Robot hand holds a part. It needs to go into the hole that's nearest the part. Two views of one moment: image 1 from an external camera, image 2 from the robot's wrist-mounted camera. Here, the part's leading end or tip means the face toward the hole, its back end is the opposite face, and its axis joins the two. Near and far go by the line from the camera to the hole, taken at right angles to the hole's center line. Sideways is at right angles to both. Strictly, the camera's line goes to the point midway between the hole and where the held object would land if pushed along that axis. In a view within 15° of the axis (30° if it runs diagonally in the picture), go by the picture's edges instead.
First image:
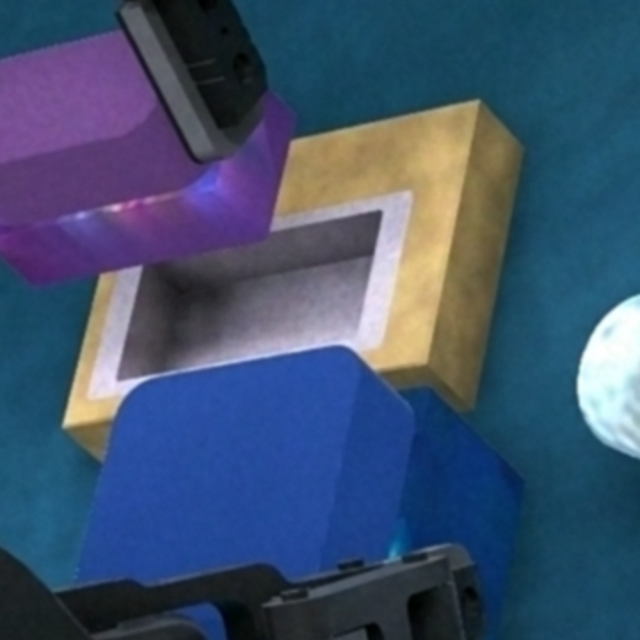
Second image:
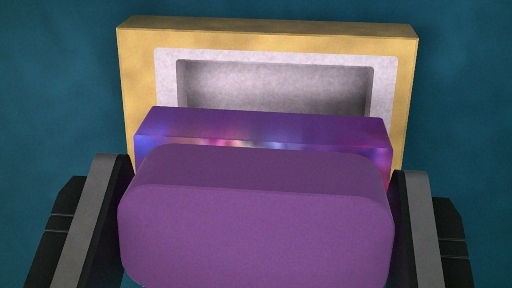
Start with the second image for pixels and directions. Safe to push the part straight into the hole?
Not yet. Shift the part 3 mm towards the camera. Then guide it straight in.

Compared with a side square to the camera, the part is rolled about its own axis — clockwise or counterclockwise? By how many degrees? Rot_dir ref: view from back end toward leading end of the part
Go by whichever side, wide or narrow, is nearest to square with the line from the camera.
5° counterclockwise
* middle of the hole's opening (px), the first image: [247, 296]
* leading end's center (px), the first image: [162, 201]
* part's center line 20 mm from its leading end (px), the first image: [106, 149]
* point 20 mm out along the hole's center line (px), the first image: [195, 246]
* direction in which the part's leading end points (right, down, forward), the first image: [0.57, 0.49, 0.66]
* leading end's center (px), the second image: [264, 164]
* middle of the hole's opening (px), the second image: [272, 110]
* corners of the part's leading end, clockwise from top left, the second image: [150, 105], [384, 117], [370, 219], [155, 206]
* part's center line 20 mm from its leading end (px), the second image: [259, 201]
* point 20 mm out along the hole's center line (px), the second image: [267, 135]
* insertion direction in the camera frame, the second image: [0.09, -0.42, 0.90]
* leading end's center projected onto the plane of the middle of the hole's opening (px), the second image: [272, 118]
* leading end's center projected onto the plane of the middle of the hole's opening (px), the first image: [250, 285]
